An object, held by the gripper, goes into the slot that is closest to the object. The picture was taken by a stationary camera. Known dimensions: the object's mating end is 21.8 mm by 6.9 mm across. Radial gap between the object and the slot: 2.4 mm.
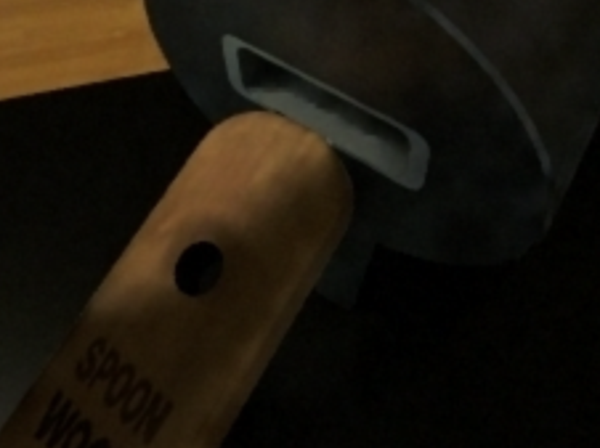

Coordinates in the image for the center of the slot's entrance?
(319, 111)
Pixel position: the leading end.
(304, 130)
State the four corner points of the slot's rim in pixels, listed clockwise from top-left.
(234, 41), (412, 135), (405, 182), (242, 91)
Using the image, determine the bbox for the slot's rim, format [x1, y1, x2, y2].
[234, 41, 412, 182]
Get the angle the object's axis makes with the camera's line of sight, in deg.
76
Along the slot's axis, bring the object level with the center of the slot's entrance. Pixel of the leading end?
(319, 111)
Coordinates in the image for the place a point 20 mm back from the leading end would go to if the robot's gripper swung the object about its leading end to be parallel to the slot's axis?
(207, 258)
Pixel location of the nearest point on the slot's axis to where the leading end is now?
(304, 130)
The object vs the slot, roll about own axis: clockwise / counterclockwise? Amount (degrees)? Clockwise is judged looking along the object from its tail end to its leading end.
12 degrees counterclockwise
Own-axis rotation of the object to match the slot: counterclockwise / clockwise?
Clockwise
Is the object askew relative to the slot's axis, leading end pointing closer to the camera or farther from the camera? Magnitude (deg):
11 degrees closer
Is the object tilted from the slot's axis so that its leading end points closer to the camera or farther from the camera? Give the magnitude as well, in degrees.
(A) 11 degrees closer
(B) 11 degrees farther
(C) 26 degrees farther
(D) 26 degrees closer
A
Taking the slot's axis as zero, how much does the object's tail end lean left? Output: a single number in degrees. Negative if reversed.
-4
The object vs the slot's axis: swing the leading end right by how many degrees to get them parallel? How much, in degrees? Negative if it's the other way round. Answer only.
4
